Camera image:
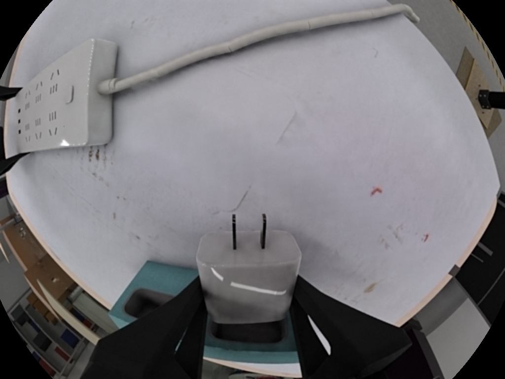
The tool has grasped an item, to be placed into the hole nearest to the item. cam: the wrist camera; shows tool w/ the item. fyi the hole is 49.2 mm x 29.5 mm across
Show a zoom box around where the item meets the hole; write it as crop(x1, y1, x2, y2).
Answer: crop(150, 180, 340, 370)
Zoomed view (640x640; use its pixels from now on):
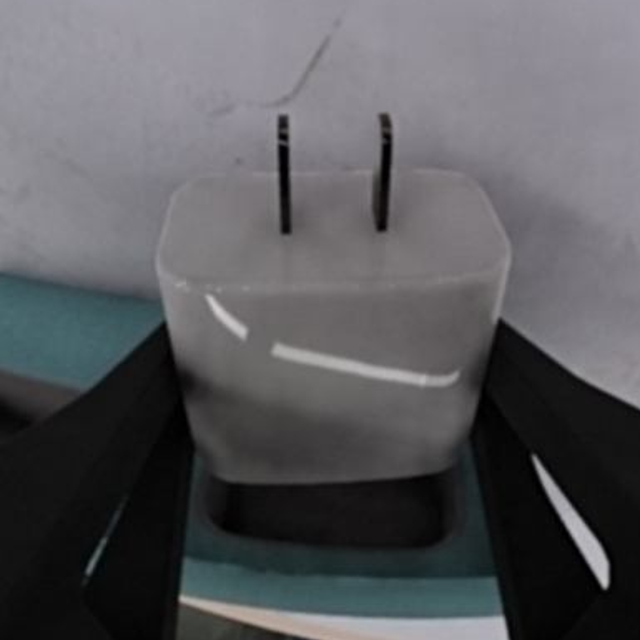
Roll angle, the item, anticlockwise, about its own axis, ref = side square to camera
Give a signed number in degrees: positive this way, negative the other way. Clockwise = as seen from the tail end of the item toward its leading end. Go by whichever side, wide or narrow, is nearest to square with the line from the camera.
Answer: 4
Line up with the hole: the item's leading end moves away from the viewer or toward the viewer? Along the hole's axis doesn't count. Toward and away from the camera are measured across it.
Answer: Toward
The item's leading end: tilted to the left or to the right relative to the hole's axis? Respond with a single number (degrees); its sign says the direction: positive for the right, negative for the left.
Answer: -1
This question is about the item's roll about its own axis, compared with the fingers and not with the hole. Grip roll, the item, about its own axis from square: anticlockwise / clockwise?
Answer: Anticlockwise
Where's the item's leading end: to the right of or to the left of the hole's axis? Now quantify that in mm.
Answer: 0.0 mm
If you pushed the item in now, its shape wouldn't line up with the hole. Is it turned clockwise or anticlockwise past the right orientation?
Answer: It's turned anticlockwise past it.
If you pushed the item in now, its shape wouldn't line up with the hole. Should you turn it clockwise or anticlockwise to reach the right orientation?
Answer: Turn it clockwise.
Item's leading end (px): [330, 426]
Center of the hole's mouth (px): [331, 483]
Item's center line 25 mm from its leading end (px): [331, 337]
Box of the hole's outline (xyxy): [195, 417, 457, 549]
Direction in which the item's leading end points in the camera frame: [-0.02, 0.95, 0.32]
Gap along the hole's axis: 18.1 mm
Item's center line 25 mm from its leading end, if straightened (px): [328, 338]
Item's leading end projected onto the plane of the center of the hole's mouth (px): [331, 473]
